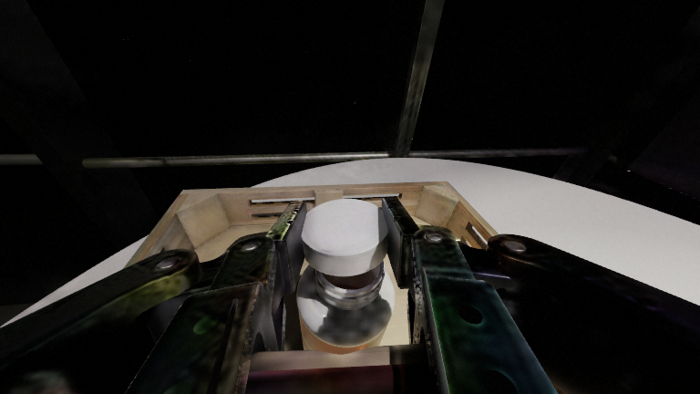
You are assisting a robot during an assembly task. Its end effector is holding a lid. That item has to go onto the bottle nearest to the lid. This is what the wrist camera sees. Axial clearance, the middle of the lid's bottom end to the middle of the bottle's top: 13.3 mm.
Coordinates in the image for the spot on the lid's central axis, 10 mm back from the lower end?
(344, 224)

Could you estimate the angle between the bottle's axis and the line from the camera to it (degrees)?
37.1°

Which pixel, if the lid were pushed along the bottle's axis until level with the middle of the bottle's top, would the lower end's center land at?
(344, 259)

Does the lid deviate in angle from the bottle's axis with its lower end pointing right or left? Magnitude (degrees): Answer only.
Right, 7.0°

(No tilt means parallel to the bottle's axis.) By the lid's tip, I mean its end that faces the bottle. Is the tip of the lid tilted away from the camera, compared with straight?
No

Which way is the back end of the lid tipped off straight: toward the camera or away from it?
The back end is tipped away from the camera.
